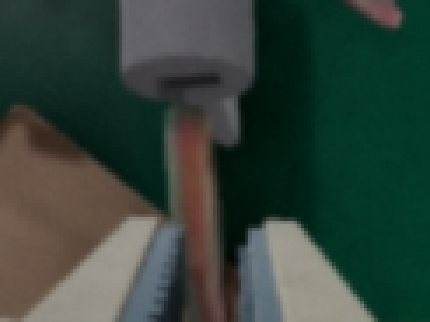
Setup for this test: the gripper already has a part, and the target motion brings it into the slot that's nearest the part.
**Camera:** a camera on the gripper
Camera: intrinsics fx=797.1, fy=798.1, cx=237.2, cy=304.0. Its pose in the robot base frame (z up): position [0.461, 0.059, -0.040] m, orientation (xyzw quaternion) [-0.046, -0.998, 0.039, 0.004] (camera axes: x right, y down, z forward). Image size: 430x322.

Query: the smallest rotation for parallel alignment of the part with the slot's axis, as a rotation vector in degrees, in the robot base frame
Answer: [1, 0, -6]
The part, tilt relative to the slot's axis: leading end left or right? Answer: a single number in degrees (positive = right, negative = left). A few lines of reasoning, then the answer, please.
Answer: Leading end at [185, 101]
20 mm back along its center line: [200, 246]
If it were straight, that would be at [186, 247]
The difference has a component of 14.5 px right
At about 7.43 px/mm, that's 14.5 / 7.43 = 2.0 mm
Its rear end leans asin(2.0 / 20) = 6° that way, so its leading end points left
=> -6
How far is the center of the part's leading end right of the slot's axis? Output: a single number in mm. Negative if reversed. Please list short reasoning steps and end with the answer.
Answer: Leading end at [185, 101], slot at [187, 81]
Gap along the axis ≈ 2.2 mm
Pushed straight in, it lands at [185, 86]
Its miss has a component of 2.6 px left
Scale that way ≈ 7.39 px/mm
Offset = 2.6 / 7.39 = 0.4 mm
=> -0.4
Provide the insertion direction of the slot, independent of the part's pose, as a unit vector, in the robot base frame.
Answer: [-0.08, -1.00, 0.00]
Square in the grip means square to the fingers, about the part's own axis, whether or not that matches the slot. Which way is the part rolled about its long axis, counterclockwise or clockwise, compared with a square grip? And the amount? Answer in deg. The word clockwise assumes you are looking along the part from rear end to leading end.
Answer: Unclear from this view: somewhere between 11° clockwise and 21° counterclockwise. I'd look again from closer, or from another side.
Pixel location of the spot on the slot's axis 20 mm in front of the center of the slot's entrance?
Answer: [188, 228]
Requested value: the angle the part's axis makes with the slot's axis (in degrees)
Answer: 6°
